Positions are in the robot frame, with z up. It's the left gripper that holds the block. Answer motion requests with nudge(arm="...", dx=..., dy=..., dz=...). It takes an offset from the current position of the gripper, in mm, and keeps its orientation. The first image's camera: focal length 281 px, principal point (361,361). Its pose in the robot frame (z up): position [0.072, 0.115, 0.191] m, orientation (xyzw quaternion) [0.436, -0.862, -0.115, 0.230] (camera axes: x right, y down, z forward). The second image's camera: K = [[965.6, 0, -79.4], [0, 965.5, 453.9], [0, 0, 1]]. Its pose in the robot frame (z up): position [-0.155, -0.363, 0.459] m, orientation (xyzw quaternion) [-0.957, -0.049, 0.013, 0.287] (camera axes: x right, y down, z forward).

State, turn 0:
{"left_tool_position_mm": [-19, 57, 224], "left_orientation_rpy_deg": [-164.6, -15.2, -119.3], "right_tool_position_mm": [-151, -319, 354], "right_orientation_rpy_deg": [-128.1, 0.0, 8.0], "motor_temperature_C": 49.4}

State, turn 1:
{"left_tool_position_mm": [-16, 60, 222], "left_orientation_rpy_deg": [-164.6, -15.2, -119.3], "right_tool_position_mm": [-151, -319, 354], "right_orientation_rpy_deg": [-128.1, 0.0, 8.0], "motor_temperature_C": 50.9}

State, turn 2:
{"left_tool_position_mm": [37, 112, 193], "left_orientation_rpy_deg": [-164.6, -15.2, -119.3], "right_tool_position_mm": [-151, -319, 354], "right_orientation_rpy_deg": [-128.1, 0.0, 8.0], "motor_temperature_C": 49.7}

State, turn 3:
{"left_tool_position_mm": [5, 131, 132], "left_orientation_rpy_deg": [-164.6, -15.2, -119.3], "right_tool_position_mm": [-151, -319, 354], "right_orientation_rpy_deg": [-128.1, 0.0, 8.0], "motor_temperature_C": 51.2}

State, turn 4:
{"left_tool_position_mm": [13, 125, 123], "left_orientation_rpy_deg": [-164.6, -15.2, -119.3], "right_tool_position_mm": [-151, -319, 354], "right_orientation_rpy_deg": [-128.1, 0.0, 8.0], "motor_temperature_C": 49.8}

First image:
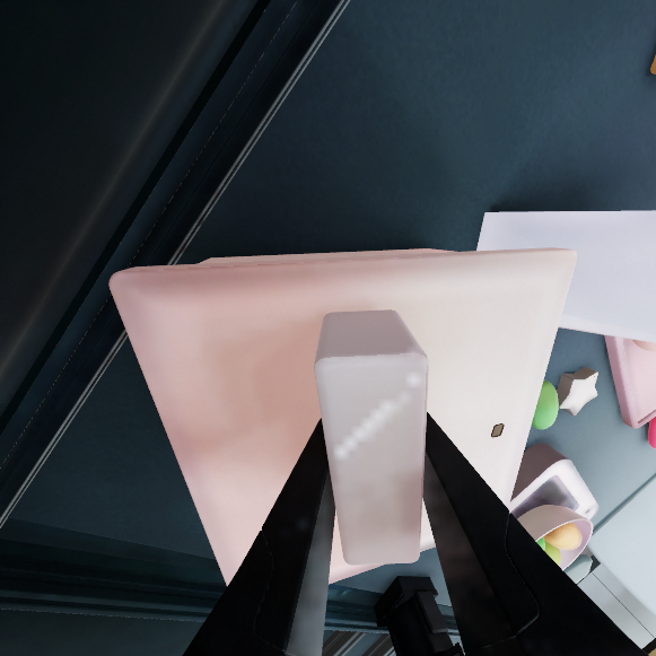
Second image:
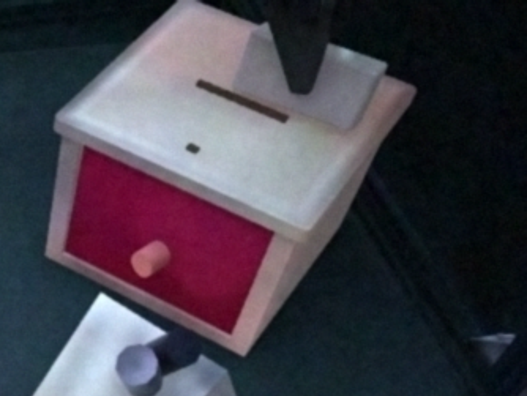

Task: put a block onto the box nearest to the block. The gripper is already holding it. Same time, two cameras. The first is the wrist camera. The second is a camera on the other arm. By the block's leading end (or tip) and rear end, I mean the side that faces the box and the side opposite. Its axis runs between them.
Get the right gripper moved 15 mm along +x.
nudge(arm="right", dx=15, dy=0, dz=0)
